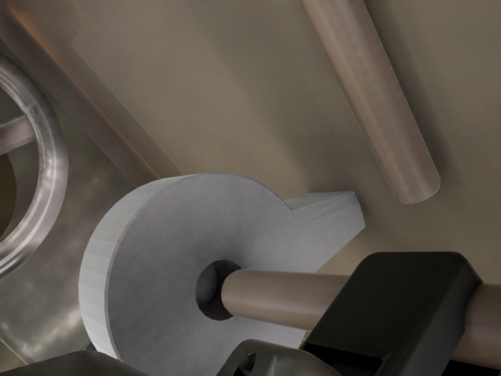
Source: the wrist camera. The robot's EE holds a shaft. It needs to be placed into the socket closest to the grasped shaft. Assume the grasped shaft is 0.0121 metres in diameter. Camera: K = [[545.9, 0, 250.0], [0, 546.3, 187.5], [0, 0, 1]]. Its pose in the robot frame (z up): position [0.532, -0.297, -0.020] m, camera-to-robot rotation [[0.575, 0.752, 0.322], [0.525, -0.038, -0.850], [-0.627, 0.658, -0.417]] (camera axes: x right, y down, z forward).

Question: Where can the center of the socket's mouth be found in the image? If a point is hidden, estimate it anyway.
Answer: (222, 290)
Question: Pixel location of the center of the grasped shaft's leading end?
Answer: (240, 292)
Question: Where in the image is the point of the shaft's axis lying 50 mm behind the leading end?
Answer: (383, 311)
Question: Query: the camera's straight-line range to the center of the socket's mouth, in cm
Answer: 14.8 cm
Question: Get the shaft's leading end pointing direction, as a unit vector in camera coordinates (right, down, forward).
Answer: [-0.53, 0.10, 0.84]
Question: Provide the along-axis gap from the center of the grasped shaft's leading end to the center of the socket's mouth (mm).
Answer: 5.9 mm
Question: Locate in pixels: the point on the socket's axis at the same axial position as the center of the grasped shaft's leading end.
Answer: (233, 292)
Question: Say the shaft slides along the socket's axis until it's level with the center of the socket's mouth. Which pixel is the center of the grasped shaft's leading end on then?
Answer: (228, 290)
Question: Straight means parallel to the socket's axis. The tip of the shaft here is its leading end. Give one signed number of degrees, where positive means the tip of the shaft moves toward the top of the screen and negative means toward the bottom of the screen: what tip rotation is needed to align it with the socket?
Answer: 3
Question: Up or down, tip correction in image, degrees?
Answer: Up 3°
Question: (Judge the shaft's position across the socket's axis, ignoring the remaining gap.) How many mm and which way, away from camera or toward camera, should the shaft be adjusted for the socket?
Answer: 1.9 mm toward the camera.
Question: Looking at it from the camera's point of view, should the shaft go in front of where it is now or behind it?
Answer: front
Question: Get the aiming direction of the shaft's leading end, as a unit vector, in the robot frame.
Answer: [0.04, -1.00, 0.05]
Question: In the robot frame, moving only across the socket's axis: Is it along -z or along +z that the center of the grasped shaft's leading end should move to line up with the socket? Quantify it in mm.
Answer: +z, 1.4 mm
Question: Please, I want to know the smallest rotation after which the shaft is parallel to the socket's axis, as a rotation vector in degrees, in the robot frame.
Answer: [3, 0, -2]
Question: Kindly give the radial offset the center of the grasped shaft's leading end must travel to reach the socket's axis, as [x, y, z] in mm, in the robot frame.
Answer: [-1.4, 0.0, 1.4]
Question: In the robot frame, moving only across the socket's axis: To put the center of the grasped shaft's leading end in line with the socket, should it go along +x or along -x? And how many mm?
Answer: -x, 1.4 mm
